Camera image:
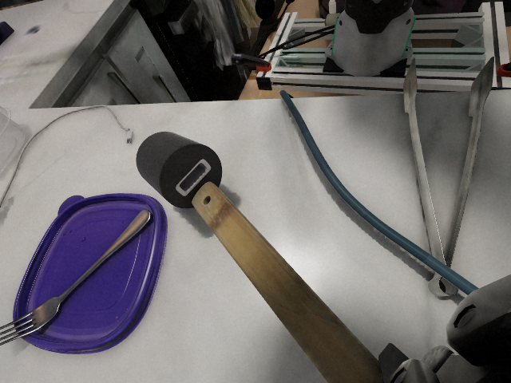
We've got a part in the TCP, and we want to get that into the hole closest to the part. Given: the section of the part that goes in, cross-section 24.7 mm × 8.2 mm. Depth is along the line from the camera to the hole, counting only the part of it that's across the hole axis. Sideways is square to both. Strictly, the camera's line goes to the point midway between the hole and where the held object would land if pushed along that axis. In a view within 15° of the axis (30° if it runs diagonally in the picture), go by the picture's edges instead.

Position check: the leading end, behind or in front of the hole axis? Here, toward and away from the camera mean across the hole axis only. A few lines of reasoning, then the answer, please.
Leading end at (201, 191), hole at (193, 177)
Gap along the axis ≈ 3.3 mm
Pushed straight in, it lands at (199, 190)
Its miss has a component of 11.9 px away from the viewer
Scale that way ≈ 1.0 px/mm
Offset = 11.9 / 1.0 = 11.9 mm
=> Behind

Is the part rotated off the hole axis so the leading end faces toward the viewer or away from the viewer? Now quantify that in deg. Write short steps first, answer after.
Leading end at (201, 191)
50 mm back along its center line: (228, 223)
If it were straight, that would be at (235, 215)
The difference has a component of 1.1 px toward the viewer
At about 0.99 px/mm, that's 1.1 / 0.99 = 1.1 mm
Its rear end leans asin(1.1 / 50) = 1° that way, so its leading end points away from the viewer
=> 1 degree away

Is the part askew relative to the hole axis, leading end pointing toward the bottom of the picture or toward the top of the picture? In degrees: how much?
9 degrees up

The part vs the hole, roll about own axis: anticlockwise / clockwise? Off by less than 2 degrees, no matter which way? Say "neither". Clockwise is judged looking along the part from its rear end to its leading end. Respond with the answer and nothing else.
Anticlockwise

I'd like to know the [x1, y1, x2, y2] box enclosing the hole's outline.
[178, 161, 208, 193]

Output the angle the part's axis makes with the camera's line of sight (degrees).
36

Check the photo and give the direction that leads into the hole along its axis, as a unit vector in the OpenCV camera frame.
[-0.65, -0.34, 0.68]

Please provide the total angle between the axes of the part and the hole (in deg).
9
